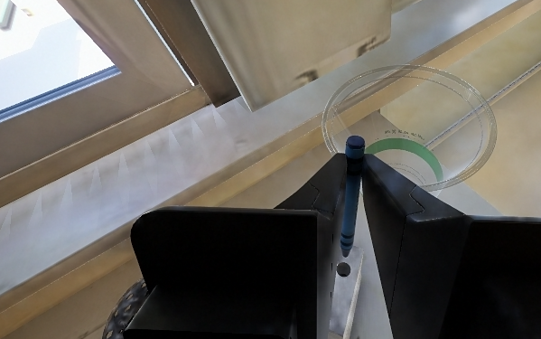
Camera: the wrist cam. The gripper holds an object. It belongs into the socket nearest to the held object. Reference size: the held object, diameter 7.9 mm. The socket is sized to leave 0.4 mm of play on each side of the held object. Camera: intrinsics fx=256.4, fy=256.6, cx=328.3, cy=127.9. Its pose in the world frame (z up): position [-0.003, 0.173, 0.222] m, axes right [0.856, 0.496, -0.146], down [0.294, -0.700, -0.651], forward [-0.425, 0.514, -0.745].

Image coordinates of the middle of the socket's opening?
(343, 269)
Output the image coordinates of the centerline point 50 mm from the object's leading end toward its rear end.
(350, 198)
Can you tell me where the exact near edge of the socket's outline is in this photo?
(343, 276)
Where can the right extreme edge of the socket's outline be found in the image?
(350, 270)
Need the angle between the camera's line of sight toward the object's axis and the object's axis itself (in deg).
29 degrees
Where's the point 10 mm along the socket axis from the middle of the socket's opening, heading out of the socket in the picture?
(344, 260)
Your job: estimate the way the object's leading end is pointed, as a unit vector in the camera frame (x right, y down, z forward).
[-0.01, 0.82, 0.57]
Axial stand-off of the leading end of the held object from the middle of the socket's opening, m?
0.0116 m
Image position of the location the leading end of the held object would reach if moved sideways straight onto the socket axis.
(344, 258)
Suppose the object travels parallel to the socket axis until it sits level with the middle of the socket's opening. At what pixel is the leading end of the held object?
(344, 265)
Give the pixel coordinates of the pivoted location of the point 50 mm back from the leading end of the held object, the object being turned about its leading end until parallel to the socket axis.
(350, 197)
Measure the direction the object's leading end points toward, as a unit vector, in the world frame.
[-0.01, -0.29, -0.96]
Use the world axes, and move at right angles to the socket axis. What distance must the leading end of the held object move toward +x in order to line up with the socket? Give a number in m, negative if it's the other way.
0.0007
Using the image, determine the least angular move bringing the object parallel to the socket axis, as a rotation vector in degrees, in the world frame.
[-1, -1, 0]
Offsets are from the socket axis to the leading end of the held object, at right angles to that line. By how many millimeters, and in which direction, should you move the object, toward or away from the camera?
2.5 mm toward the camera
